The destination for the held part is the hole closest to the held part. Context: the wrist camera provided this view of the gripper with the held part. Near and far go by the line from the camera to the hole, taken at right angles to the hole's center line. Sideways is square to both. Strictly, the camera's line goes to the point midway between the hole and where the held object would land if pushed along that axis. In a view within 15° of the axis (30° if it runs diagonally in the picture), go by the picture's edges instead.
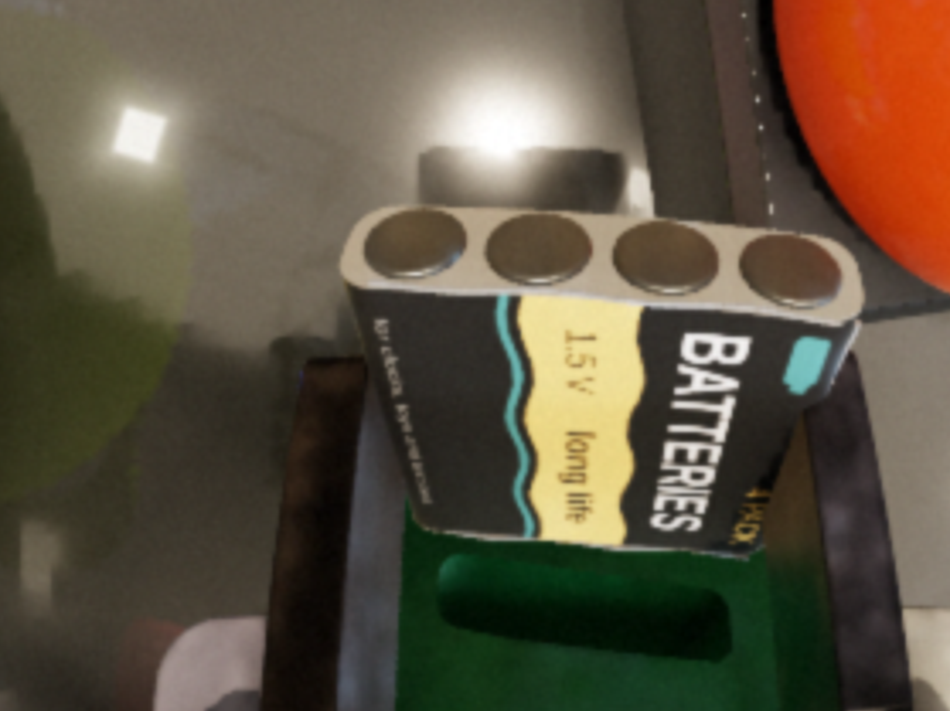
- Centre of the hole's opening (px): x=590, y=609
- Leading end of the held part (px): x=590, y=510
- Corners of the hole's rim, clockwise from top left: x=442, y=550, x=727, y=590, x=734, y=664, x=433, y=628
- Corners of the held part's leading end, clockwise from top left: x=423, y=460, x=764, y=487, x=767, y=563, x=407, y=535
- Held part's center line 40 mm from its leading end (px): x=600, y=274
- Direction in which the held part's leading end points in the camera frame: [-0.04, 0.52, 0.85]
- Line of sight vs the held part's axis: 31°
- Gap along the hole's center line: 25.5 mm
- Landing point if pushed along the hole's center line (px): x=545, y=603
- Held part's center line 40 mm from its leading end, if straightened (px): x=707, y=266

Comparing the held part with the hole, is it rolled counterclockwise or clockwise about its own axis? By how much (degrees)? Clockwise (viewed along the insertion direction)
Clockwise, 4°

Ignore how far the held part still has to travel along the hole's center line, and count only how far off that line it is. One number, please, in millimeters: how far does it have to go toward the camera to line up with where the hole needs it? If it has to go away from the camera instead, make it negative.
-2.9 mm

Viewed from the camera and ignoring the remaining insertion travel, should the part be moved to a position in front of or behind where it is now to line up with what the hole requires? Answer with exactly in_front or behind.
behind

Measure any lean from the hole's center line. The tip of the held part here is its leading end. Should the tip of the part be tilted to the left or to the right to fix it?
The tip should be tilted to the left.

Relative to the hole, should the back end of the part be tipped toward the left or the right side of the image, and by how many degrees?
Toward the right side, 11 degrees

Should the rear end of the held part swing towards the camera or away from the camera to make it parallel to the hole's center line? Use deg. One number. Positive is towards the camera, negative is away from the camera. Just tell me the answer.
-10

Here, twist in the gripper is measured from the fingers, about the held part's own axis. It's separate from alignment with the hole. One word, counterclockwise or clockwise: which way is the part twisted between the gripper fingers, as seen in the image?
clockwise

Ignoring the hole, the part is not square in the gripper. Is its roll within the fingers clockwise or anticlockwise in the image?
Clockwise
